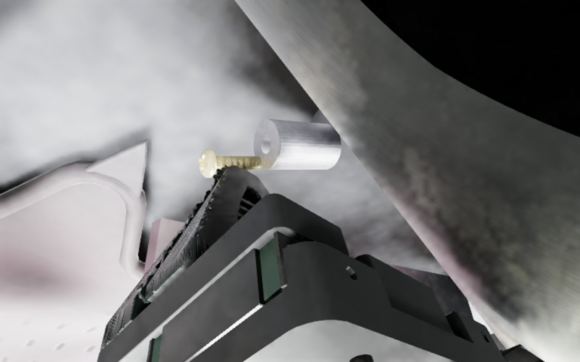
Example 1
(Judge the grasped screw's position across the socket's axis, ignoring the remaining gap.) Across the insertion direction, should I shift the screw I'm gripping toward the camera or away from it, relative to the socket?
I should shift it toward the camera.
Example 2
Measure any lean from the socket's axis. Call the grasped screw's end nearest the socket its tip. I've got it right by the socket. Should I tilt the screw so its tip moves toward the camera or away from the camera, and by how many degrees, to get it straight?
Tip toward the camera, 6°
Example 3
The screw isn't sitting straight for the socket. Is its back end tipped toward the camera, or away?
Toward
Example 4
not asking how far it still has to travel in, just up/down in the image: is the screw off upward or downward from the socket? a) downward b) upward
a
